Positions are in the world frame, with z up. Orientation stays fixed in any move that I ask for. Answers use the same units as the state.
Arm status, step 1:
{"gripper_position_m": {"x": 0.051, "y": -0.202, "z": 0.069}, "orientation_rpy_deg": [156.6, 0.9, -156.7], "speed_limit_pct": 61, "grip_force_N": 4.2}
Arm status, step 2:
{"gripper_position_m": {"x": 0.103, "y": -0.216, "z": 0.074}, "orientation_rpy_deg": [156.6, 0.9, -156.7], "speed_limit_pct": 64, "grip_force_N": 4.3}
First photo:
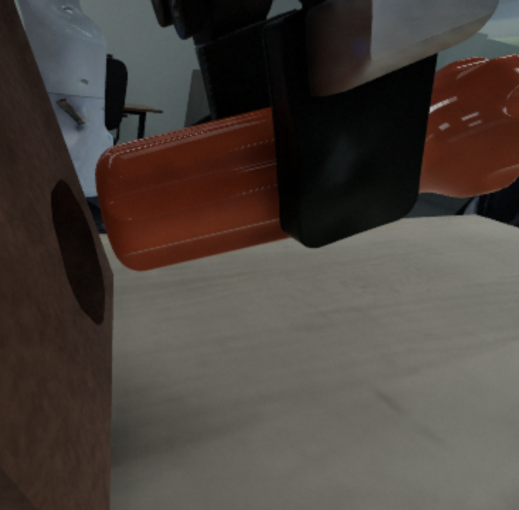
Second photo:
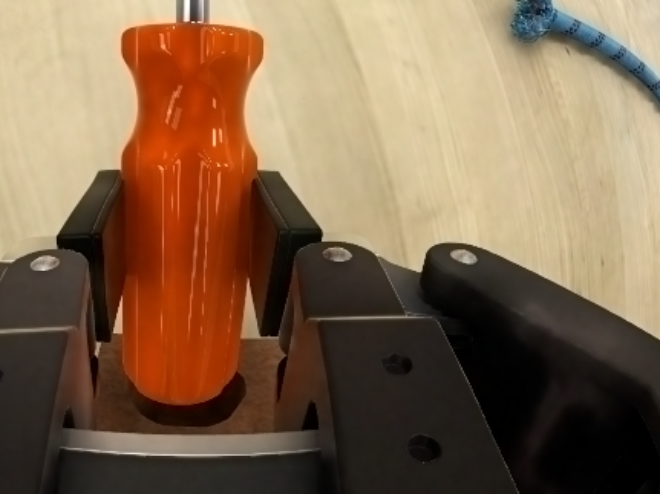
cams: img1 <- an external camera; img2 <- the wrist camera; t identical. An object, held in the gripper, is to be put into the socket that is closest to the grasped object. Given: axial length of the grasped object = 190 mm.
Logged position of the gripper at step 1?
{"x": 0.051, "y": -0.202, "z": 0.069}
